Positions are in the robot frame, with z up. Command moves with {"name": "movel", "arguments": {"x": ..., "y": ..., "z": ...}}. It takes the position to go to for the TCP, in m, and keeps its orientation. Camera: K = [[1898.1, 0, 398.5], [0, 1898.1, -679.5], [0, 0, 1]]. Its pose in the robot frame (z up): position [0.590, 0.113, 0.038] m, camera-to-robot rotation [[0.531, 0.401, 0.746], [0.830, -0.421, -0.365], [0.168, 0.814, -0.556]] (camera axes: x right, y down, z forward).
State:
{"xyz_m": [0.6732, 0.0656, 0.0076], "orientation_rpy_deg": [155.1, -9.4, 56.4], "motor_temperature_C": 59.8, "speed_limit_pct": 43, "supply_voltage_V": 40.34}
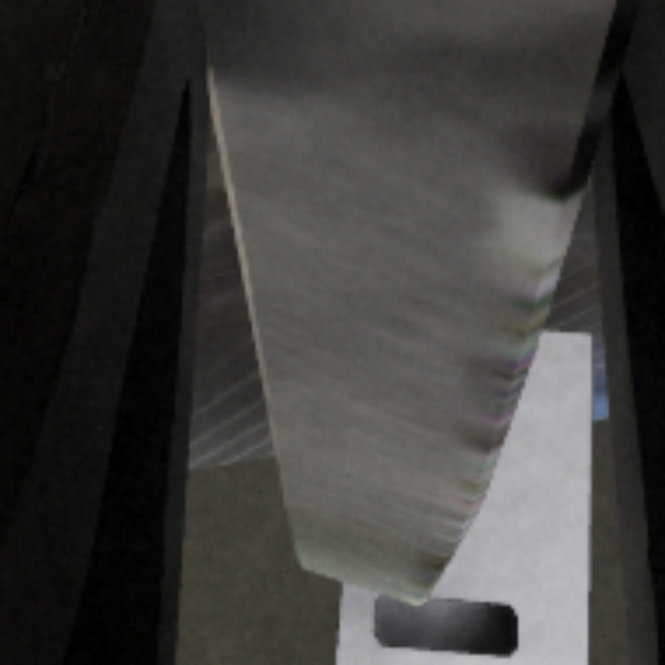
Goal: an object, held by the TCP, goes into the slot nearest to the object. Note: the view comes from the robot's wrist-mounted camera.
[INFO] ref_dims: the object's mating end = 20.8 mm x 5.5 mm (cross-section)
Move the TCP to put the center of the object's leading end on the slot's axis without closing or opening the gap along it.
{"name": "movel", "arguments": {"x": 0.6793, "y": 0.0751, "z": 0.0167}}

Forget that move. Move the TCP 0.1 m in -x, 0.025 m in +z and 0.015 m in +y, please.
{"name": "movel", "arguments": {"x": 0.5732, "y": 0.0806, "z": 0.0326}}

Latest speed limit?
43%
